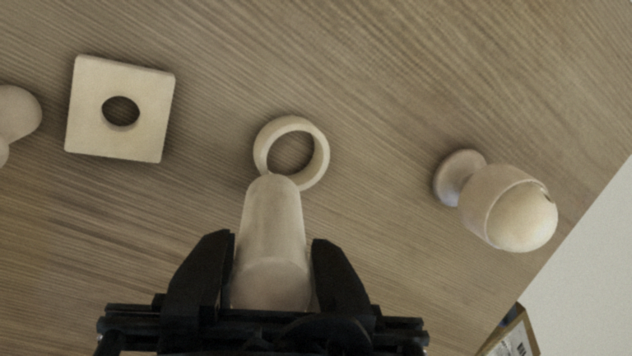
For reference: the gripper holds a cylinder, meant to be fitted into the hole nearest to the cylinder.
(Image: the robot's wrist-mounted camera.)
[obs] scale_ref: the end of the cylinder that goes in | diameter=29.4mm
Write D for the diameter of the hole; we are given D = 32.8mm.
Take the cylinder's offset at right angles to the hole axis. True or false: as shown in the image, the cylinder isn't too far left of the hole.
False
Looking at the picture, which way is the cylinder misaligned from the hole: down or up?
Down
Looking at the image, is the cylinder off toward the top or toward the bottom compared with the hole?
It's off toward the bottom of the image.
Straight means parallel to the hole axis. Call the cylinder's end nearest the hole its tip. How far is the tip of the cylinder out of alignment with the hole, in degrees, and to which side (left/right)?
15 degrees, right
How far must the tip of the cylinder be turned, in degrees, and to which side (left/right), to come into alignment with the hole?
15 degrees, left
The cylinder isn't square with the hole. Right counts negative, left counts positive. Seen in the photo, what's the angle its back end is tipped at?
15°
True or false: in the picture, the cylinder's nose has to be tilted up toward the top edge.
True
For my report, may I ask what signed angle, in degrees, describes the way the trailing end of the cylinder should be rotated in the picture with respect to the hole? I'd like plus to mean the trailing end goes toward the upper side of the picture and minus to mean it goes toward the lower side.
-5°
